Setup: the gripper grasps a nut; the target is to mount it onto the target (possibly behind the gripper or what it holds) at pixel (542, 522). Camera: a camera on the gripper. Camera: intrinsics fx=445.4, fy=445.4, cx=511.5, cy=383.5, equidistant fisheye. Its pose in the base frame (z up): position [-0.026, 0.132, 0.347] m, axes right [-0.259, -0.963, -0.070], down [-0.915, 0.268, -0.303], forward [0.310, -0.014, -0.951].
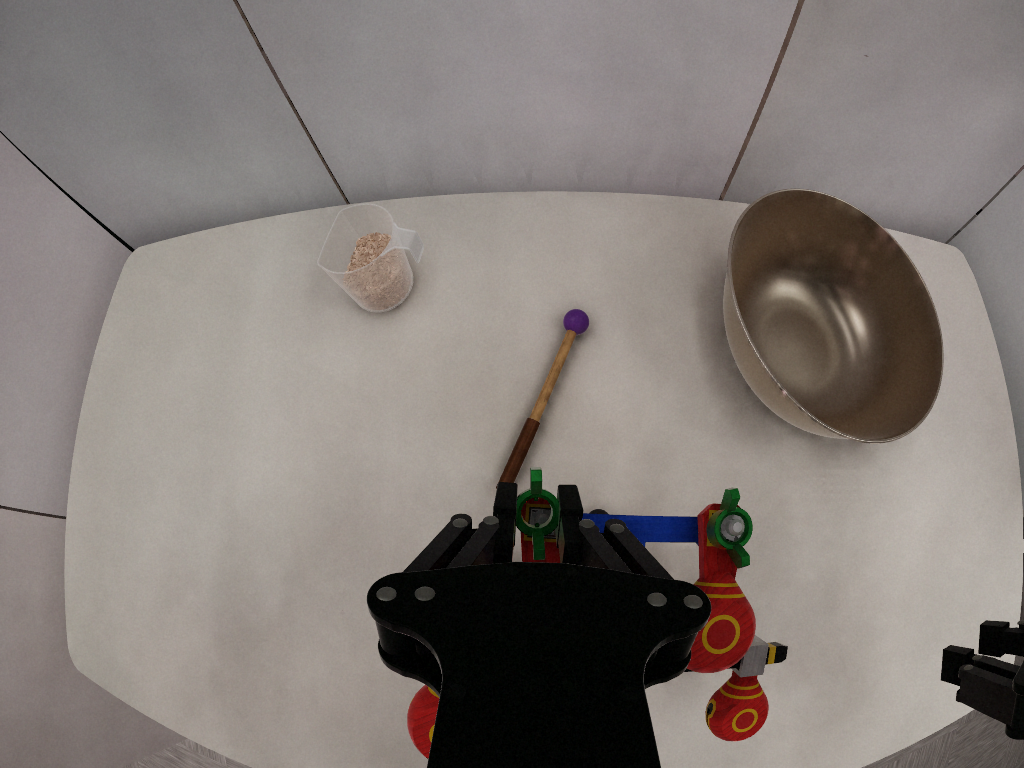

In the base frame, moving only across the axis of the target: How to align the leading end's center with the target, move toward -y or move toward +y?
-y
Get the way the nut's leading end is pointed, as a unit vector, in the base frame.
[0.14, 0.02, -0.99]
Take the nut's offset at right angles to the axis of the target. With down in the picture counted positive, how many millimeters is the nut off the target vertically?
-5 mm
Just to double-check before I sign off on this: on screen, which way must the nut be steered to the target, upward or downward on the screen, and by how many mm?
Downward, 5 mm
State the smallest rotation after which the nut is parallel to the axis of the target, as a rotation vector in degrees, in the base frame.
[-1, 8, 0]
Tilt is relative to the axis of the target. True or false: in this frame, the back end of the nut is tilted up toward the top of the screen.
False
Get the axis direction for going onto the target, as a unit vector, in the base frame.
[0.00, 0.00, -1.00]
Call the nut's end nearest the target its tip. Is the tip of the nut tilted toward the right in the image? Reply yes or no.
no
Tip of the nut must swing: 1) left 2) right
2
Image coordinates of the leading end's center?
(535, 510)
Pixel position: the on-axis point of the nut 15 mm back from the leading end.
(537, 514)
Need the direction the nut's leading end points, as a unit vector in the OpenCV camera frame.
[0.01, 0.18, 0.98]
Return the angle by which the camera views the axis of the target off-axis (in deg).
0 deg
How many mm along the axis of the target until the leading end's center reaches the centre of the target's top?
Unclear from nearly end-on: probably 0 to 12 mm. A side view would help.
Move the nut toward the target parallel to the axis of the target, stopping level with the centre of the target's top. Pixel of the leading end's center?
(536, 510)
